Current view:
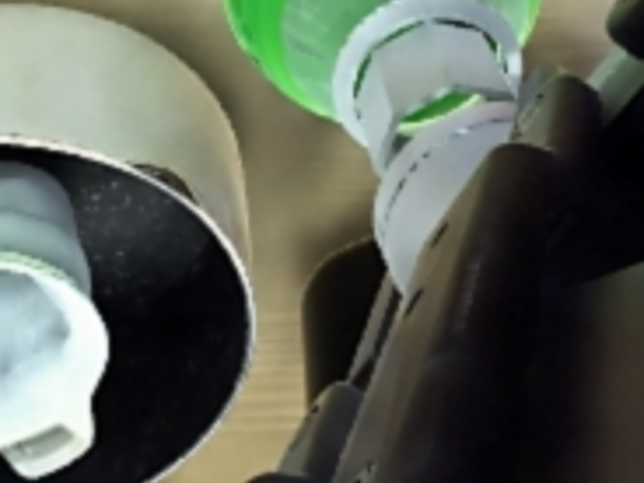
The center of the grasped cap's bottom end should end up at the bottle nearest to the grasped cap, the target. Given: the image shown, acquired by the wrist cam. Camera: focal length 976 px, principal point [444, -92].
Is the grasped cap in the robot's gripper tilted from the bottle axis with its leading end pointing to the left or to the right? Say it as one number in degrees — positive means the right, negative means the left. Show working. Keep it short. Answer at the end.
Leading end at [473, 194]
10 mm back along its center line: [503, 240]
If it were straight, that would be at [492, 246]
The difference has a component of 12.6 px to the right
At about 7.74 px/mm, that's 12.6 / 7.74 = 1.6 mm
Its back end leans asin(1.6 / 10) = 9° that way, so its leading end points to the left
Answer: -9
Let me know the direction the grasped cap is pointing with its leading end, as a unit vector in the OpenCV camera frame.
[-0.37, -0.34, 0.86]
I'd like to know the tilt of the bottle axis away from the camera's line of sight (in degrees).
41
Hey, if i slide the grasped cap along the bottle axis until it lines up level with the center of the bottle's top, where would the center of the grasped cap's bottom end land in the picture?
[458, 155]
